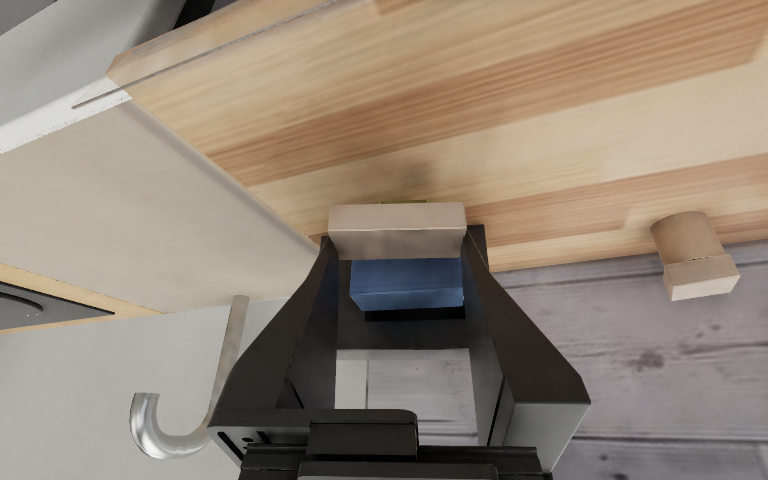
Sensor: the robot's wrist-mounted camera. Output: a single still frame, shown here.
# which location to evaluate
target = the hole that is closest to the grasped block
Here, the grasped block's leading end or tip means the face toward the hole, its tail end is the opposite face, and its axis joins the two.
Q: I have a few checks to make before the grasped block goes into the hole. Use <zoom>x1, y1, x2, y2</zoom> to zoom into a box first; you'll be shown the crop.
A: <zoom>240, 140, 490, 390</zoom>
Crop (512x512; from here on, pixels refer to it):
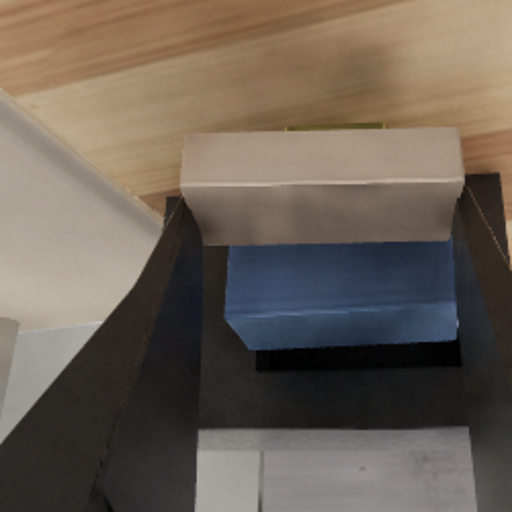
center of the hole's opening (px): [360, 342]
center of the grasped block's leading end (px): [324, 219]
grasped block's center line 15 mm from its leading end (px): [322, 188]
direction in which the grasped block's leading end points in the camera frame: [0.07, 0.49, 0.87]
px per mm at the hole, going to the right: 3.6
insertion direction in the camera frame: [0.20, 0.46, 0.87]
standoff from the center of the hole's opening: 42 mm
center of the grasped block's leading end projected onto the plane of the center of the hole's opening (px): [348, 281]
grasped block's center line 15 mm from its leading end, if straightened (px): [313, 190]

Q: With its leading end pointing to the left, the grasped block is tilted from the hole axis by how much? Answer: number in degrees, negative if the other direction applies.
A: 7

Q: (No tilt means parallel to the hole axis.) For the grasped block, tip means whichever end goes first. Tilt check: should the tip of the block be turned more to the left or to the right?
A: right

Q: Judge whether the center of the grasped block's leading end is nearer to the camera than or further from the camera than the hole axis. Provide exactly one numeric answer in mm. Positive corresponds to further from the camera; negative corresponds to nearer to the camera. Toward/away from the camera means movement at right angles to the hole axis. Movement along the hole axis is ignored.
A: 19

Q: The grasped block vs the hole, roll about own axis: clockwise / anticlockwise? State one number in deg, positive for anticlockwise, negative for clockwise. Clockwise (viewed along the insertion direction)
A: 1
